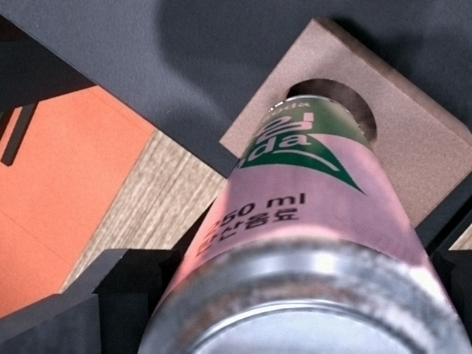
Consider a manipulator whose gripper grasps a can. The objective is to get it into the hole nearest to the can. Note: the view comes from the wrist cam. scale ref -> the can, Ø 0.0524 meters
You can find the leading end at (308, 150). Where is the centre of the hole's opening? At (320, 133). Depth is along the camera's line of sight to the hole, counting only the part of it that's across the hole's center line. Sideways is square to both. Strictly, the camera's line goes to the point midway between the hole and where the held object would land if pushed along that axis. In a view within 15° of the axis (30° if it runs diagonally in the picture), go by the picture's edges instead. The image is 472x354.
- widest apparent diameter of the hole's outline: 111 px
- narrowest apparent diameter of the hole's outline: 104 px
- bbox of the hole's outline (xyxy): [267, 78, 376, 185]
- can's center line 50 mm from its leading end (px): (307, 194)
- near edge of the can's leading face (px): (333, 99)
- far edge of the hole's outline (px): (297, 178)
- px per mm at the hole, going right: 2.1
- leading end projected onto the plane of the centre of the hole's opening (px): (313, 140)

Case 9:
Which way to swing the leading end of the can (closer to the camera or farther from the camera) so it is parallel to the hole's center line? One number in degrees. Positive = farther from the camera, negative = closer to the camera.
-7

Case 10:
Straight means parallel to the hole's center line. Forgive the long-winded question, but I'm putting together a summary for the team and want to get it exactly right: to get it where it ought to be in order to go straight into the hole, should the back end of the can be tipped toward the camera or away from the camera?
Away

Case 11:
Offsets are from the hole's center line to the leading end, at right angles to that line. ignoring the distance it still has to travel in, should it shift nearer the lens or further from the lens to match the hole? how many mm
nearer the lens, 5.2 mm

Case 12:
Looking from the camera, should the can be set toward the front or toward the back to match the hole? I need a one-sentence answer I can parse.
It should be set toward the front.

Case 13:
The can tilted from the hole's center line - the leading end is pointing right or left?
left
